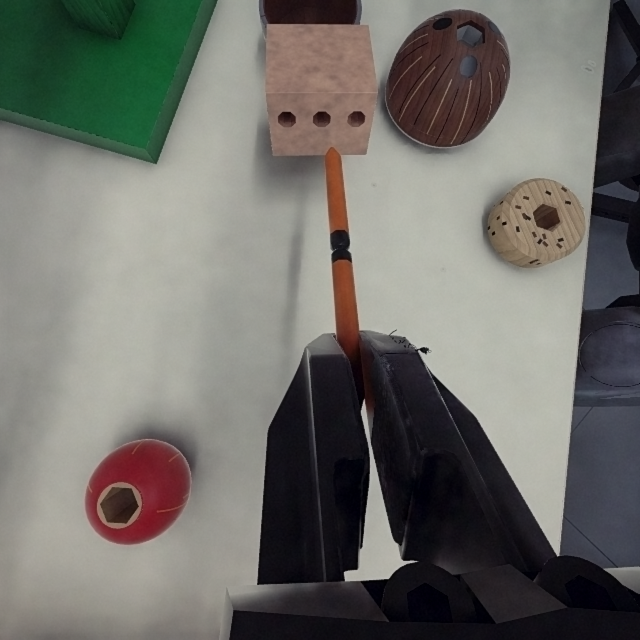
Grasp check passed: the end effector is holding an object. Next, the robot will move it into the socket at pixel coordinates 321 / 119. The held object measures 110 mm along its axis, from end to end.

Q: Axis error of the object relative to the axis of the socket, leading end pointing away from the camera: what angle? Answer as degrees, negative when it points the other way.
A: 10
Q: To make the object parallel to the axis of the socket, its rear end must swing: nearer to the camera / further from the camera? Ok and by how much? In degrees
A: 10° further
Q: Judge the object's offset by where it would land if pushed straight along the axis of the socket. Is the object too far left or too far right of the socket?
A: right
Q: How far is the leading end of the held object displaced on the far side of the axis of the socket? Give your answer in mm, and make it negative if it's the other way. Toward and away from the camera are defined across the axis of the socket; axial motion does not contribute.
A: -5
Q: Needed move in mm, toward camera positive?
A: -5 mm
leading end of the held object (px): [331, 149]
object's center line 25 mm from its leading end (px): [335, 190]
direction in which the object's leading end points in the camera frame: [-0.03, -0.85, 0.52]
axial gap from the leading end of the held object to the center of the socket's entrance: 24 mm
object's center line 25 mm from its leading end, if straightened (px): [335, 199]
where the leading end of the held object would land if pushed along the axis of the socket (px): [329, 108]
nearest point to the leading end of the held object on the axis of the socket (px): [324, 160]
